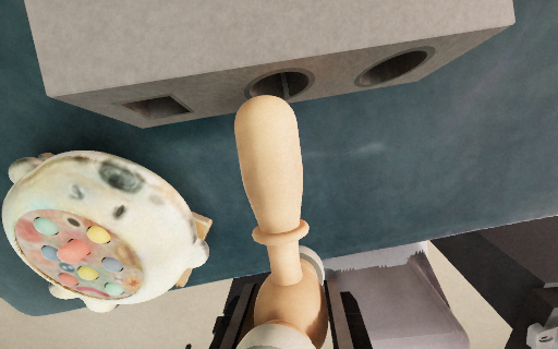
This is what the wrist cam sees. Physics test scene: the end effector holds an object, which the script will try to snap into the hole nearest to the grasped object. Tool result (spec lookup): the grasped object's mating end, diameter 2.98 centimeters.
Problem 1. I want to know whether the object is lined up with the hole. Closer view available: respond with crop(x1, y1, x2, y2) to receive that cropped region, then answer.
crop(80, 0, 400, 320)
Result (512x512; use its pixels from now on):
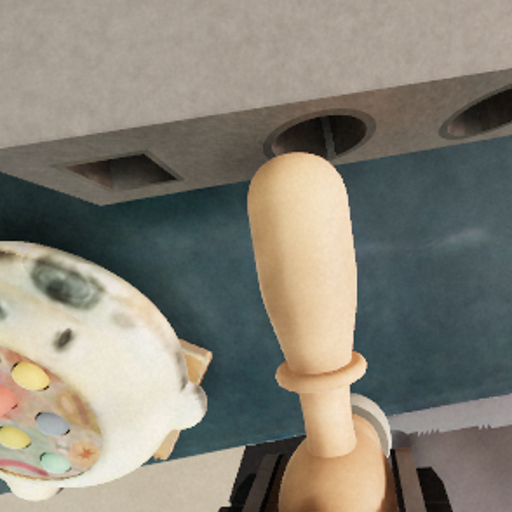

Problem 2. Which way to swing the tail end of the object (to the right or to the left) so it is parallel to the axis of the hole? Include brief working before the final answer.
Leading end at (291, 158)
50 mm back along its center line: (314, 322)
If it were straight, that would be at (323, 321)
The difference has a component of 8.5 px to the left
At about 3.25 px/mm, that's 8.5 / 3.25 = 2.6 mm
Its tail end leans asin(2.6 / 50) = 3° that way, so its leading end points to the right
Answer: Right

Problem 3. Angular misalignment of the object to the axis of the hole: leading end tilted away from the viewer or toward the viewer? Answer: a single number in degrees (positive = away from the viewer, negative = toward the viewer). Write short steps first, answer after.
If it were straight, the object would be seen about 69° from end-on
It's seen about 69° from end-on
Its tail end leans 69 - 69 = 0°
Answer: 0

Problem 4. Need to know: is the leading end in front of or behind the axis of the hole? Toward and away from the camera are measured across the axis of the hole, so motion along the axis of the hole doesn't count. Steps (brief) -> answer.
Leading end at (291, 158), hole at (319, 142)
Gap along the axis ≈ 5.8 mm
Pushed straight in, it lands at (287, 139)
Its miss has a component of 9.5 px toward the viewer
Scale that way ≈ 1.45 px/mm
Offset = 9.5 / 1.45 = 6.6 mm
Answer: In front

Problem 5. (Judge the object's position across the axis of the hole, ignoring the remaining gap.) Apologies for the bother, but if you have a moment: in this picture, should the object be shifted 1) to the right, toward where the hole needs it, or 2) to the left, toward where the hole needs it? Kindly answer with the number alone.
1

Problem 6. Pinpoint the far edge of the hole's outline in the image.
(320, 159)

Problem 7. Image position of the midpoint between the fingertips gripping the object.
(338, 487)

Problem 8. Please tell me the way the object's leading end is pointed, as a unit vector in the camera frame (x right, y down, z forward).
[-0.14, -0.99, -0.04]
